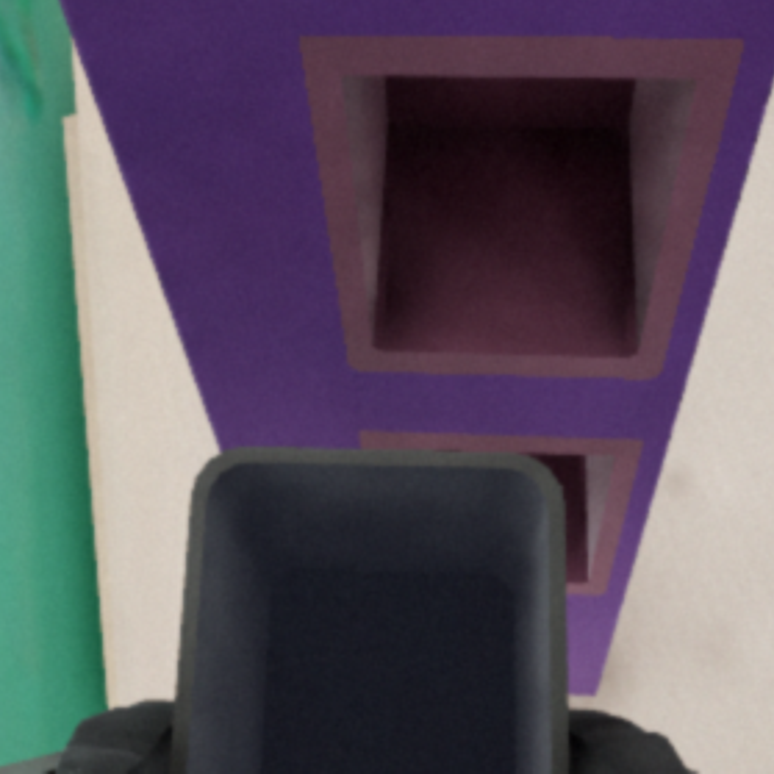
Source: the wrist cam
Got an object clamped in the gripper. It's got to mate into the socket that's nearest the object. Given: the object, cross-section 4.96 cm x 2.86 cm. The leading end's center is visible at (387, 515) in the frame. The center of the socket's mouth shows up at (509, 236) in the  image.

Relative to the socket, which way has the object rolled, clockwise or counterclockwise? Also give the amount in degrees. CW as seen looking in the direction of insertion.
1° clockwise

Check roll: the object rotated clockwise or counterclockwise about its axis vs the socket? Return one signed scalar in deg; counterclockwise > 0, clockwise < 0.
-1

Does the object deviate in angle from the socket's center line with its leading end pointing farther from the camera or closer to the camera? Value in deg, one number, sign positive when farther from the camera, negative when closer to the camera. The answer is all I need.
-10

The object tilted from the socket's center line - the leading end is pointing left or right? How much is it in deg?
1° left

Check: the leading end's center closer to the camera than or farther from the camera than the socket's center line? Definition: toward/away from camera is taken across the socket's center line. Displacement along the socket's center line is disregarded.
Farther

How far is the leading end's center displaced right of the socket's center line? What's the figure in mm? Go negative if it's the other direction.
-11

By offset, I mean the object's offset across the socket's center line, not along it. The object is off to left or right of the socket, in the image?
Left
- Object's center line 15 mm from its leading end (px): (382, 681)
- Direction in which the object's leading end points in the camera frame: [0.03, -0.93, 0.36]
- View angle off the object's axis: 78°
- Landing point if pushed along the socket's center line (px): (402, 243)
